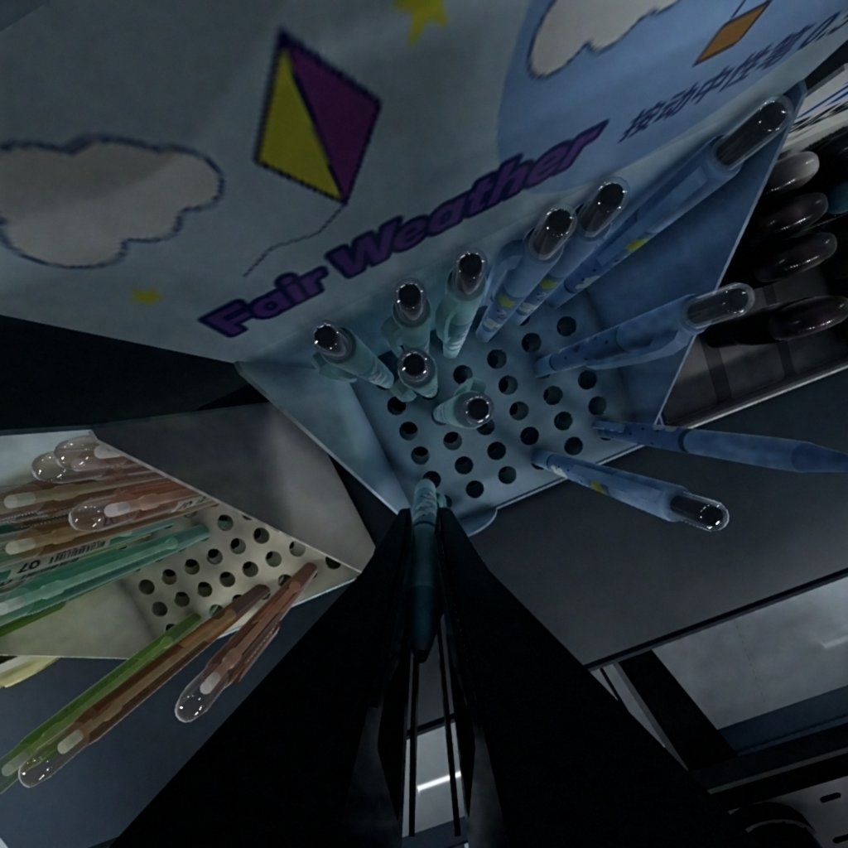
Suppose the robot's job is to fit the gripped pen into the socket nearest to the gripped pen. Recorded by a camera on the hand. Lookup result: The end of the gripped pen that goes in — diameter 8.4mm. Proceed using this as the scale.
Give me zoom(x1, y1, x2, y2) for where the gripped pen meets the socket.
zoom(370, 440, 470, 540)
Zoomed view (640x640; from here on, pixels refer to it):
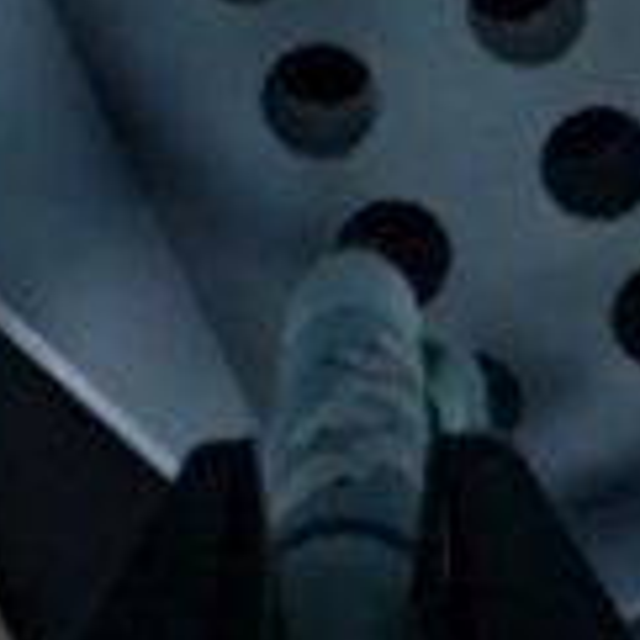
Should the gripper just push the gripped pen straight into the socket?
No. Swing the gripped pen's back end 8° to the far side, pivoting on its leading end. Shift the gripped pen 3.7 mm right and 2.3 mm to the near side. Then slide it straight in.
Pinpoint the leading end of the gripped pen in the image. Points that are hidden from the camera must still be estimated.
(354, 285)
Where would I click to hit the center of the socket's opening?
(393, 256)
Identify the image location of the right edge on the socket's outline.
(453, 258)
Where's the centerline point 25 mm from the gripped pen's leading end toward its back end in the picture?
(352, 343)
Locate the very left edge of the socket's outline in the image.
(333, 254)
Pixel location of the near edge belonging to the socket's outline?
(395, 198)
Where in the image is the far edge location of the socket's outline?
(391, 313)
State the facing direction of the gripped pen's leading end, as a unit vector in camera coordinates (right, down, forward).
[0.01, 0.00, 1.00]
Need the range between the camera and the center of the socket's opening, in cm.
19.5 cm
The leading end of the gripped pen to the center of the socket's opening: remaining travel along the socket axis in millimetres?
2.2 mm
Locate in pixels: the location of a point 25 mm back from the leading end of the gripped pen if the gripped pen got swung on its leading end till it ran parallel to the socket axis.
(348, 385)
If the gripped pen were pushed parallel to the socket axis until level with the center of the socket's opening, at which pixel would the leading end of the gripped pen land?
(354, 277)
